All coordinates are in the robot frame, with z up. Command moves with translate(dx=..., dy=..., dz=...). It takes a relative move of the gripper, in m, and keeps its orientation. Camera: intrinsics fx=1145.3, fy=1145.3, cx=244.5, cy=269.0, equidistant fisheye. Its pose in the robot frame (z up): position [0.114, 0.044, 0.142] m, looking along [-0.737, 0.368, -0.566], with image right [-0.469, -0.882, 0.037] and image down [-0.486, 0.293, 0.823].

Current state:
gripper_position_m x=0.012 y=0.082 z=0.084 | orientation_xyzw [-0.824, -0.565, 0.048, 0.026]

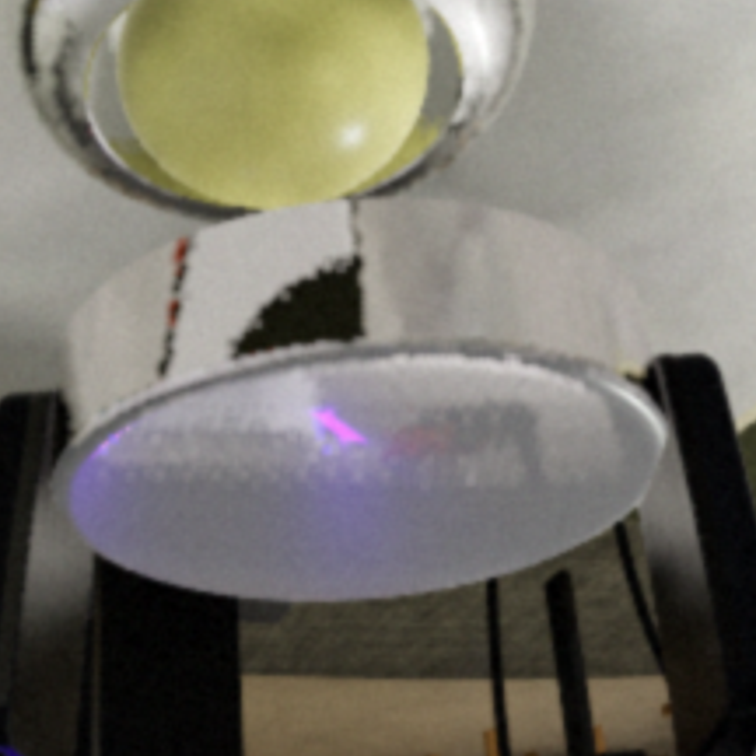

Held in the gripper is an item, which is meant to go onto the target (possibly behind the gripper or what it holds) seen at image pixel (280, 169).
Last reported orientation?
[-0.824, -0.565, 0.048, 0.026]
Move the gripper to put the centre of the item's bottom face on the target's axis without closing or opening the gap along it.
translate(dx=0.000, dy=0.007, dz=0.000)
